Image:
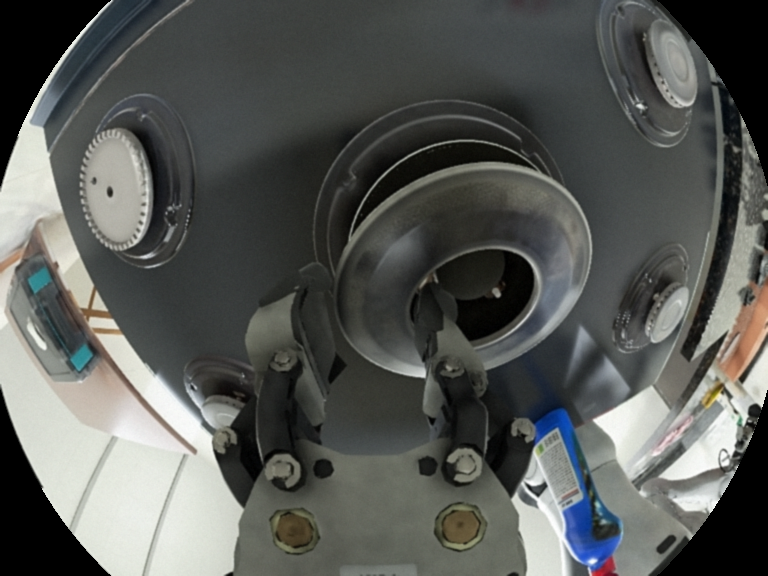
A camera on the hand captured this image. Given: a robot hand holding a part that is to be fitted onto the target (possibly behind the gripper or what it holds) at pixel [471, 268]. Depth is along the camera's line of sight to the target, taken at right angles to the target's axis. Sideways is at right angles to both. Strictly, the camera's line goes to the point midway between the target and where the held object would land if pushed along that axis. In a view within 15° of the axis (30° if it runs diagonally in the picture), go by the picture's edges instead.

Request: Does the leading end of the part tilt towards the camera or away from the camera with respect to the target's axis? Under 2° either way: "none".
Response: Towards
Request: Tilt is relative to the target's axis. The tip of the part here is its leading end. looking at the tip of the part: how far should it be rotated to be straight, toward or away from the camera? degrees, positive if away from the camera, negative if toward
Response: +11°
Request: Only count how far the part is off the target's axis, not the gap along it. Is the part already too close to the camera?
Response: No
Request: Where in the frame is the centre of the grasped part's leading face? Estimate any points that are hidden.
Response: [474, 300]
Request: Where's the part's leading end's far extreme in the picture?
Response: [511, 356]
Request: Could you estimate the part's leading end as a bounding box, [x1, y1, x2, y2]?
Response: [332, 161, 588, 375]
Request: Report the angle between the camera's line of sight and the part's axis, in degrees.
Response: 48°
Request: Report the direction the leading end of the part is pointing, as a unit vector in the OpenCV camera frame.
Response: [-0.05, -0.65, 0.76]
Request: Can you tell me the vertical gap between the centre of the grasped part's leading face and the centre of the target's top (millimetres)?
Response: 20 mm
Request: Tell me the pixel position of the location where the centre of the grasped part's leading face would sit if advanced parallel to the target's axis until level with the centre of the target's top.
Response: [463, 281]
